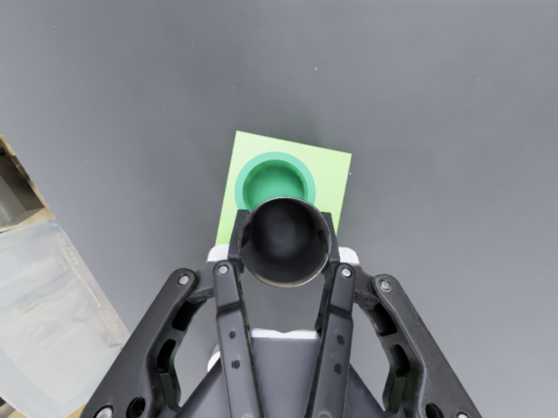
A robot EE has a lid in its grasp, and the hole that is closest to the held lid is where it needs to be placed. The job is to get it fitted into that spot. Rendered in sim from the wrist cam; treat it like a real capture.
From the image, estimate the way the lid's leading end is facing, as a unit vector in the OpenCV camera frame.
[-0.03, -0.07, 1.00]
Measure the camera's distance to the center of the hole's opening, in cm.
16.3 cm
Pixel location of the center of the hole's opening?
(275, 192)
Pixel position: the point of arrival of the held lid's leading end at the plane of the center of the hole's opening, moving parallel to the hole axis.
(281, 226)
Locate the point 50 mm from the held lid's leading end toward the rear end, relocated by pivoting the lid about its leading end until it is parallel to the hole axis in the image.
(286, 236)
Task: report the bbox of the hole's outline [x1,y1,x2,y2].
[242, 159, 307, 225]
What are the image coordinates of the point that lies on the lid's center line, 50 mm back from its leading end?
(285, 241)
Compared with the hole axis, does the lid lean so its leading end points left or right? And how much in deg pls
Right, 1°
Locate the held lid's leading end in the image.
(281, 227)
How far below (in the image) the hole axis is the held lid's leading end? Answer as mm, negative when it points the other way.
30
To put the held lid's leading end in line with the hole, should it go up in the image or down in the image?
Up
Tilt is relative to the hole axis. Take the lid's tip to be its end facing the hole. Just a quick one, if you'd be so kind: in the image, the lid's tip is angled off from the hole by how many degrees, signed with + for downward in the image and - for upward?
-3°
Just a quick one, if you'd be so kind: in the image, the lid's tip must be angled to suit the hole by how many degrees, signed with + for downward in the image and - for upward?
+3°
